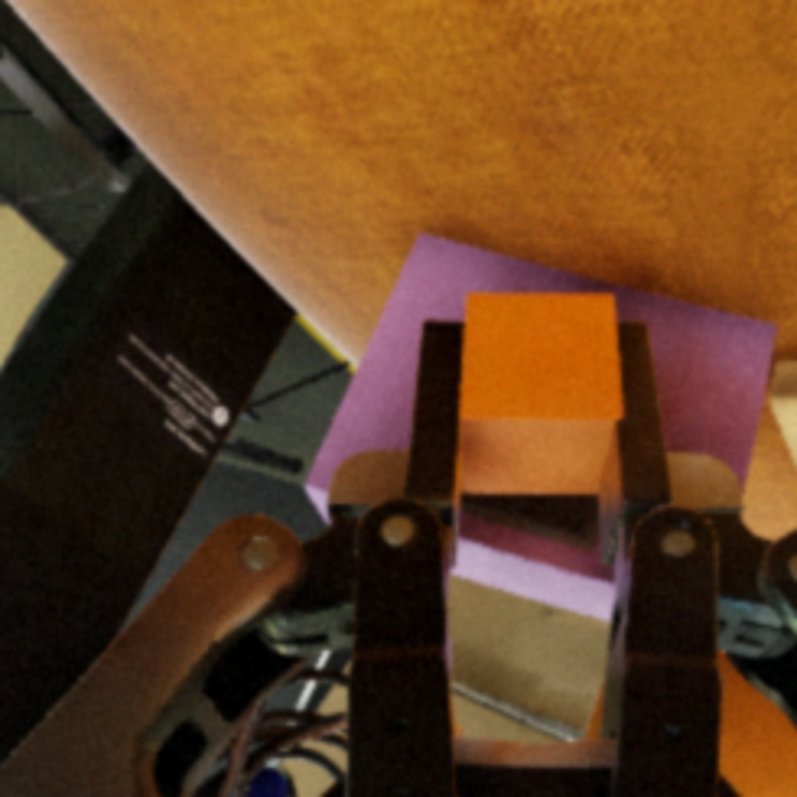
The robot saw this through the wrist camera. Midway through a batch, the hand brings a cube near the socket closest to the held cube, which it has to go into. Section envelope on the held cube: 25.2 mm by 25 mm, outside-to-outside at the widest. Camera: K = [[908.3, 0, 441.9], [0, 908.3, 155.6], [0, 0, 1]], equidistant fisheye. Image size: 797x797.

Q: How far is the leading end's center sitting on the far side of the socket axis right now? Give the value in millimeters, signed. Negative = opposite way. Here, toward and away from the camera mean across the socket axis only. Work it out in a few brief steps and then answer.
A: Leading end at (535, 433), socket at (533, 446)
Gap along the axis ≈ 5.4 mm
Pushed straight in, it lands at (534, 444)
Its miss has a component of 1.9 px away from the camera
Scale that way ≈ 4.93 px/mm
Offset = 1.9 / 4.93 = 0.4 mm
So: 0.4
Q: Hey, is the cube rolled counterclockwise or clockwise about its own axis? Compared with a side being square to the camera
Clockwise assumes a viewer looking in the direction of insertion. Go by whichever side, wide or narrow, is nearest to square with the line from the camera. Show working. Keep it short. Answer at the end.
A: Across its leading end, its midline runs from (466, 432) to (603, 434)
Square to the camera, that would run from (466, 428) to (603, 438)
So it's rolled about 4° counterclockwise
So: counterclockwise
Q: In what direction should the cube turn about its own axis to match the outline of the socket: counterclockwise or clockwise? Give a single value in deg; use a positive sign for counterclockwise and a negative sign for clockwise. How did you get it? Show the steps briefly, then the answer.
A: Across its leading end, its midline runs from (466, 432) to (603, 434)
Matched to the socket, that would run from (470, 415) to (601, 451)
So it's rolled about 17° counterclockwise
So: -17
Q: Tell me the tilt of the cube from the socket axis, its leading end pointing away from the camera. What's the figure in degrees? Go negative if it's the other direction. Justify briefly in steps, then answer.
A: If it were straight, the cube would be seen about 21° from end-on
It's seen about 31° from end-on
Its rear end leans 31 - 21 = 10° away from the camera, so its leading end points towards the camera
So: -10
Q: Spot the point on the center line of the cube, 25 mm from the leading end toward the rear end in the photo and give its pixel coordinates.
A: (541, 354)
